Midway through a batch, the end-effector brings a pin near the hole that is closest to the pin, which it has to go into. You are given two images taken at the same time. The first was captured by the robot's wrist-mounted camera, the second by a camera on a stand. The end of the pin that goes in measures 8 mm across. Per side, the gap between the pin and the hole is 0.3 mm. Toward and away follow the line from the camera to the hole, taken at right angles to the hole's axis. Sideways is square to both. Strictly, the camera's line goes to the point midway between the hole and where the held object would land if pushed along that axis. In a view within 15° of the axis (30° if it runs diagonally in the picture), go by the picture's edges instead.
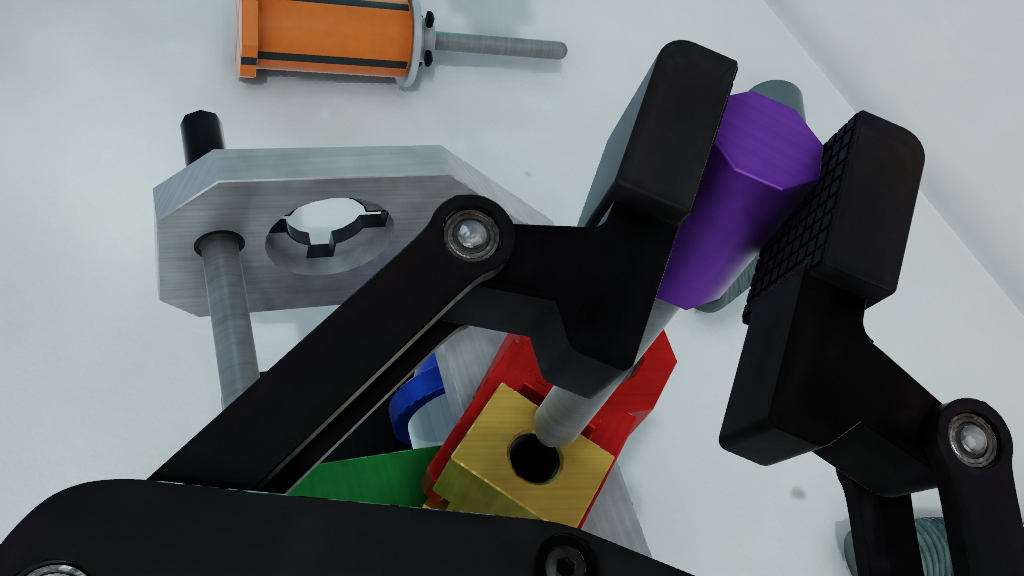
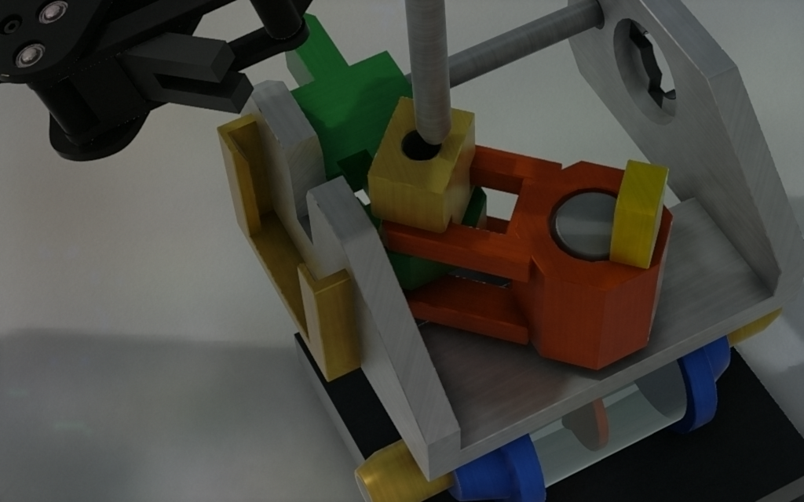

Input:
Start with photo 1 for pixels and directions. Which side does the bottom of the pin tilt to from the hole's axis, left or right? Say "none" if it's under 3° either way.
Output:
none
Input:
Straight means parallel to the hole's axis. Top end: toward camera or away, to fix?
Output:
away
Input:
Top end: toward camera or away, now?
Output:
toward
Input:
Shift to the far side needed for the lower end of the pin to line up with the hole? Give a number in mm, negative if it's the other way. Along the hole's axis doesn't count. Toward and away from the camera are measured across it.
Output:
-3.2
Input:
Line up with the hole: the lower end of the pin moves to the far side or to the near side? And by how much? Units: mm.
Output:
Near side, 3.2 mm
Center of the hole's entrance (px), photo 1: [535, 457]
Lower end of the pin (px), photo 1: [549, 433]
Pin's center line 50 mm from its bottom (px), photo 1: [667, 273]
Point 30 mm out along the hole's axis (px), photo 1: [597, 373]
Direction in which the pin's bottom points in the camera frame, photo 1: [-0.27, 0.53, 0.80]
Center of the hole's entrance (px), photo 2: [421, 143]
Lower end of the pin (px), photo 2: [434, 136]
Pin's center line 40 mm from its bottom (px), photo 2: [425, 12]
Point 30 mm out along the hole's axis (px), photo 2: [417, 56]
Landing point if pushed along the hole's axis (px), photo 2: [435, 146]
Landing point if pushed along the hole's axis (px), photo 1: [542, 442]
